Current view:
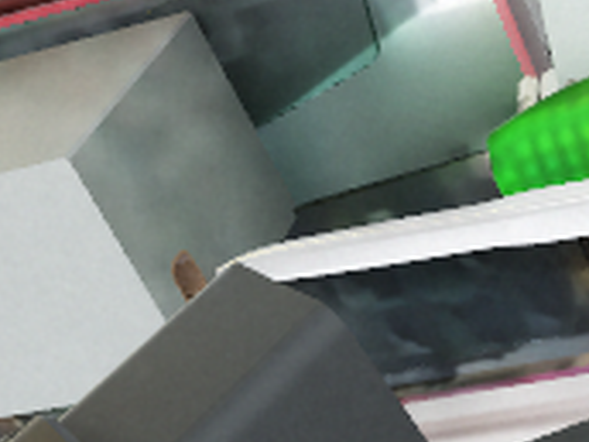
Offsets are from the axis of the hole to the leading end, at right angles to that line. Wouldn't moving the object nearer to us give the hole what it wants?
Yes

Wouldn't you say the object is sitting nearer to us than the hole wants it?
No

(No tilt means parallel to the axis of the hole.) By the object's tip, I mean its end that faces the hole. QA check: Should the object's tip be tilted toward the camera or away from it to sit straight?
The tip should be tilted 11° toward the camera.

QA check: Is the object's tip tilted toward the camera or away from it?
The tip is tilted 11° away from the camera.

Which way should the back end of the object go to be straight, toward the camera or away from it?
Away from the camera, by 11°.
